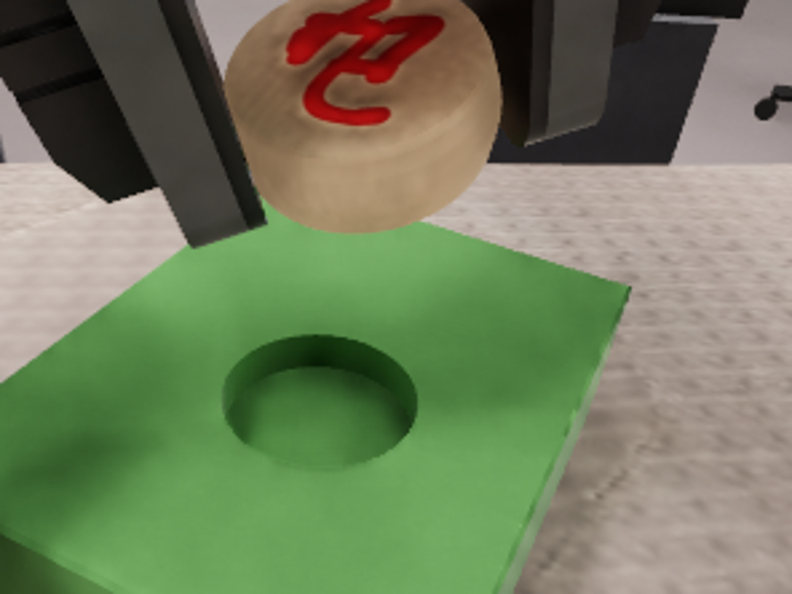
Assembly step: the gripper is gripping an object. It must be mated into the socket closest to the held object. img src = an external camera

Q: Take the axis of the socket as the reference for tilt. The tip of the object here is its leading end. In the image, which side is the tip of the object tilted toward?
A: Right
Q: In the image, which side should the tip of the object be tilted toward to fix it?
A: Left
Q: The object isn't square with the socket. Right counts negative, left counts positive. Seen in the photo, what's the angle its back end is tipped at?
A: 11.4°
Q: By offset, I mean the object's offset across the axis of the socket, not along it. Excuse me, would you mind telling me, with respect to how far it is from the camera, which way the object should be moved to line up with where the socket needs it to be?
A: Farther from the camera
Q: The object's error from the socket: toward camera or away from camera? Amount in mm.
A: Toward camera, 5.1 mm.
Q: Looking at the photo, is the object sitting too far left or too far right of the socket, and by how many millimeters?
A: Too far right, 3.6 mm
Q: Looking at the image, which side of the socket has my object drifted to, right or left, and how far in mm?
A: Right, 3.6 mm
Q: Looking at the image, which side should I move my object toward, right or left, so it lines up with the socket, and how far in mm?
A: Left, 3.6 mm
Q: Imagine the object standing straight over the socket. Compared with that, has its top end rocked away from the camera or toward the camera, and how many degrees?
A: Toward the camera, 18.2 degrees.
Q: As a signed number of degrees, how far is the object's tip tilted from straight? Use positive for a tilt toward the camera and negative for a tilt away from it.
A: -18.2°
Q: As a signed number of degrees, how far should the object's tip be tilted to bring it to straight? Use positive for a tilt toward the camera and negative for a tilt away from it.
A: +18.2°
